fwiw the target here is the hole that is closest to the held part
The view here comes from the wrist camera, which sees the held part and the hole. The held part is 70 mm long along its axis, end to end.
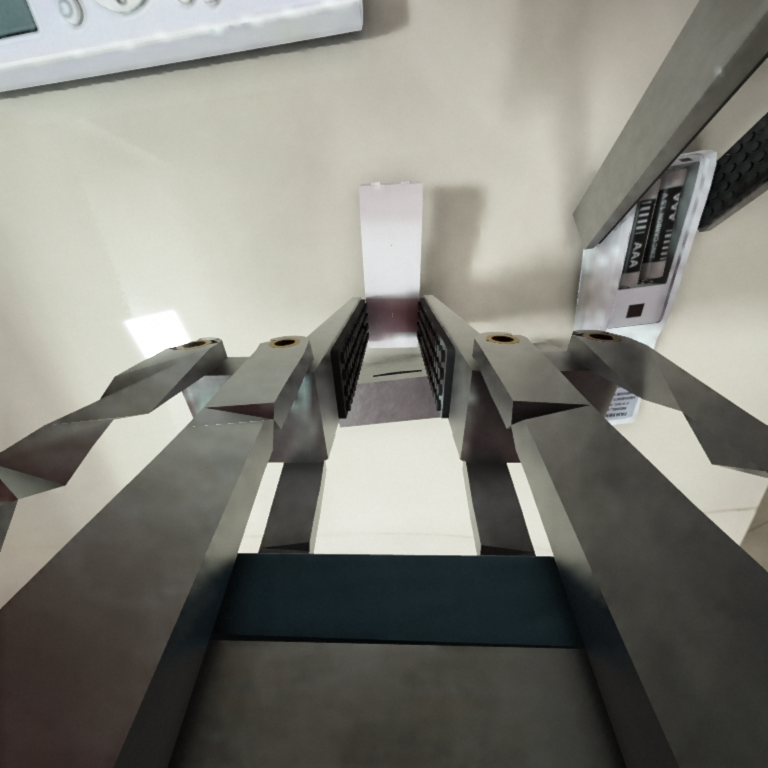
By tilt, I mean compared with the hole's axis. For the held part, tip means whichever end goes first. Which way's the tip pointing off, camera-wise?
Away from the camera.
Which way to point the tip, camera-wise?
Toward the camera.
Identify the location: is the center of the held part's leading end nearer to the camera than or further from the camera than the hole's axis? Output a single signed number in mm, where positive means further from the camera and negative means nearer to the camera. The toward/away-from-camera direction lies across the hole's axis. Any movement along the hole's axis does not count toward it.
2
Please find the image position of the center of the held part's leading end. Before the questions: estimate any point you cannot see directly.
(392, 346)
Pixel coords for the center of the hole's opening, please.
(397, 372)
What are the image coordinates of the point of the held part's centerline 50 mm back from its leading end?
(391, 238)
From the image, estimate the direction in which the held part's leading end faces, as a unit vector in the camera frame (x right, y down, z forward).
[0.03, 0.88, 0.48]
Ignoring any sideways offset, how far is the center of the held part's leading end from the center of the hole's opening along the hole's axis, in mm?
14 mm
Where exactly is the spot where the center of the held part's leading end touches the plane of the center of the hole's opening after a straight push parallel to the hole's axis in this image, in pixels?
(396, 371)
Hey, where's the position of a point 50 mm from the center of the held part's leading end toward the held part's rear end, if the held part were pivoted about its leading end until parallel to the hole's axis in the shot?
(379, 240)
